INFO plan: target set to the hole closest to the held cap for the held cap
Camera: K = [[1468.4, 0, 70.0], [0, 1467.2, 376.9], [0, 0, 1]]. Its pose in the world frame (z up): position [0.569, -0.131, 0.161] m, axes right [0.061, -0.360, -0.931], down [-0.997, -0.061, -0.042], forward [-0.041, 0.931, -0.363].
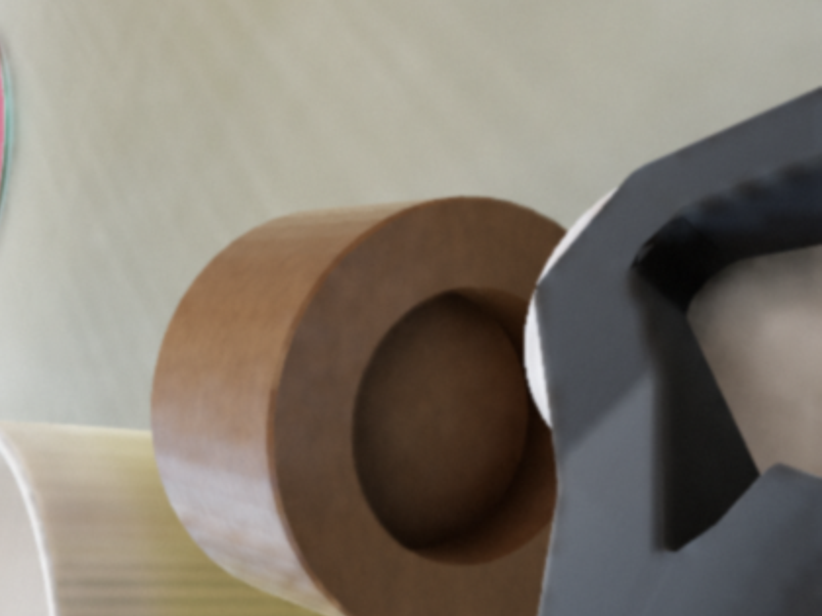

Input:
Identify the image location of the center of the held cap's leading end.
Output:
(696, 323)

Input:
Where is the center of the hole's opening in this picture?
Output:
(472, 426)

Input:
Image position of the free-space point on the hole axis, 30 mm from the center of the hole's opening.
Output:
(665, 455)

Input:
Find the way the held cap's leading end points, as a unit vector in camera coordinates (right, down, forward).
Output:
[-0.04, -0.37, 0.93]

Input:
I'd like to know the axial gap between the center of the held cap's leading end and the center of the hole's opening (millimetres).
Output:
37.2 mm

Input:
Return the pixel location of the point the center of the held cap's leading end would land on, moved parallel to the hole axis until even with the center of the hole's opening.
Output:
(447, 314)

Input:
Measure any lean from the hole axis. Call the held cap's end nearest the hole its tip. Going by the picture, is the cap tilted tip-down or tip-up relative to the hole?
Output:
tip-up

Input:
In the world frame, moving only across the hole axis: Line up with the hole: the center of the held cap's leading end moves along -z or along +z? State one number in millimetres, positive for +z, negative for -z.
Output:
-4.5

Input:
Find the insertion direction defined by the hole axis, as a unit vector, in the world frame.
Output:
[0.00, 1.00, 0.00]

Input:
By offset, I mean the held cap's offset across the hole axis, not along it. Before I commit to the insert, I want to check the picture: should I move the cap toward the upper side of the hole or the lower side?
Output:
Move it toward the lower side in the picture.

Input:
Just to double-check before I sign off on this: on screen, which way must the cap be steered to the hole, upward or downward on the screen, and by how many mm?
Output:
Downward, 12.4 mm

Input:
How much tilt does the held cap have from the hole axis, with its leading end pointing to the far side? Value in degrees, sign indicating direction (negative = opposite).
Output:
17

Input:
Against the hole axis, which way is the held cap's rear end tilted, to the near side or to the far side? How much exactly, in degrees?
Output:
Near side, 17°

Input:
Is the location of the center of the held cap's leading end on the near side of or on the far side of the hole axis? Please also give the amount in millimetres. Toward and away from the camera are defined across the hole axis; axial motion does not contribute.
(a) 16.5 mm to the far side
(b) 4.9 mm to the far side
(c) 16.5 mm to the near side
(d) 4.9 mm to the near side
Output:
d

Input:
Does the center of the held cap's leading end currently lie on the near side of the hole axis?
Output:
Yes

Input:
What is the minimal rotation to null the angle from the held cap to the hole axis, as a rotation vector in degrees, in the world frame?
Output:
[17, 0, 20]

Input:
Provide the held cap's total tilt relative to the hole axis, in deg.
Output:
26°
